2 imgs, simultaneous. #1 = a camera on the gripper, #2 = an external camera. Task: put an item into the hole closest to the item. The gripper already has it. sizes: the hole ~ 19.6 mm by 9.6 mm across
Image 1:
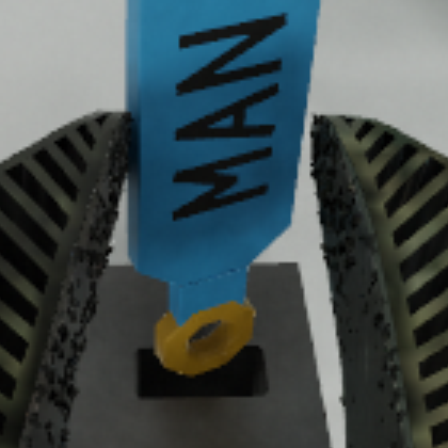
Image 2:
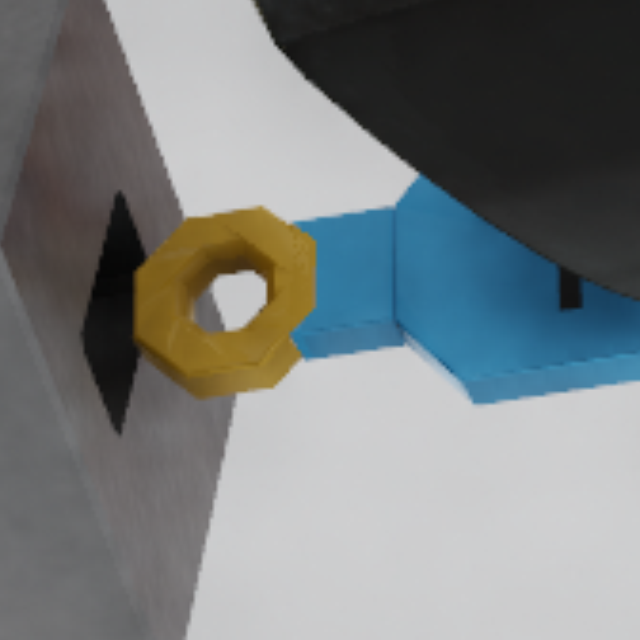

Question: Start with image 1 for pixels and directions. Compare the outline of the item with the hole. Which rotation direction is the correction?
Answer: Clockwise

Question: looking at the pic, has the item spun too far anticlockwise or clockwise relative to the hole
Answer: anticlockwise

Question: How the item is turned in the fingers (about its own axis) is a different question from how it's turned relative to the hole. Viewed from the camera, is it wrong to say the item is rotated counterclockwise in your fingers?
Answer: No
